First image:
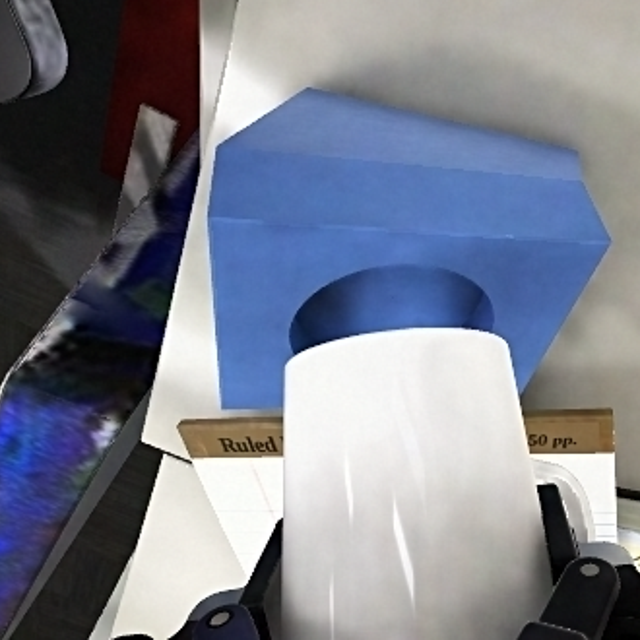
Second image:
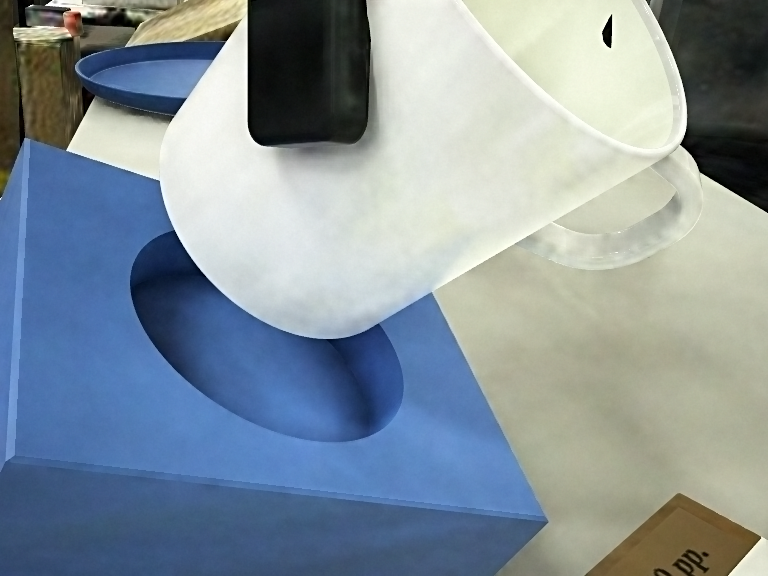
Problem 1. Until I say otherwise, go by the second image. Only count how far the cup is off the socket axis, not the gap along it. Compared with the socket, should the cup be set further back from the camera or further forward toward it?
Further forward
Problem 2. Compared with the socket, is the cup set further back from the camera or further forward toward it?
Further back
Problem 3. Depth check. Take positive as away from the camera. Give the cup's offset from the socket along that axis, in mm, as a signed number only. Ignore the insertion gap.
+11.5
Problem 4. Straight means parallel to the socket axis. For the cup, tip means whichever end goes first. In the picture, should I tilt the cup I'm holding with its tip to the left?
No
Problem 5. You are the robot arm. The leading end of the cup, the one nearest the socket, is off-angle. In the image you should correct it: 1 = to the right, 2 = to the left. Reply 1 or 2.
1
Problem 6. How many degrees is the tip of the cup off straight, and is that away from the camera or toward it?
17°, away from the camera
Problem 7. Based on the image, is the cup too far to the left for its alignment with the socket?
Yes
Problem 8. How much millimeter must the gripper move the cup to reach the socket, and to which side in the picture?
11.0 mm to the right
